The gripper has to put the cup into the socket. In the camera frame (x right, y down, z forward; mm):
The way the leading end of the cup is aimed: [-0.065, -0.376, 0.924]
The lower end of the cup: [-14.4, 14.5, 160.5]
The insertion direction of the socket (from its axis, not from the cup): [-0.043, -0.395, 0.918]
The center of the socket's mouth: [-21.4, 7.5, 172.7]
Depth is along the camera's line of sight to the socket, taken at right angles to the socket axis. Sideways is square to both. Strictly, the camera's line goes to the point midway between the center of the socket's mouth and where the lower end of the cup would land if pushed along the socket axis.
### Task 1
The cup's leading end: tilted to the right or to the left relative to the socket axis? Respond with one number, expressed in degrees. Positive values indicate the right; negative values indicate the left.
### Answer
-1
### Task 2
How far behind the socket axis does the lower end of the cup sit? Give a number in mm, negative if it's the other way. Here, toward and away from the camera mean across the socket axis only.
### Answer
0.7
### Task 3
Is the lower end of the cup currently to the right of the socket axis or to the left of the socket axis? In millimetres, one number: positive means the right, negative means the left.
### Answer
6.6
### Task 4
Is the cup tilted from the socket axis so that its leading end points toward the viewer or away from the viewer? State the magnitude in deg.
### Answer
away, 1°
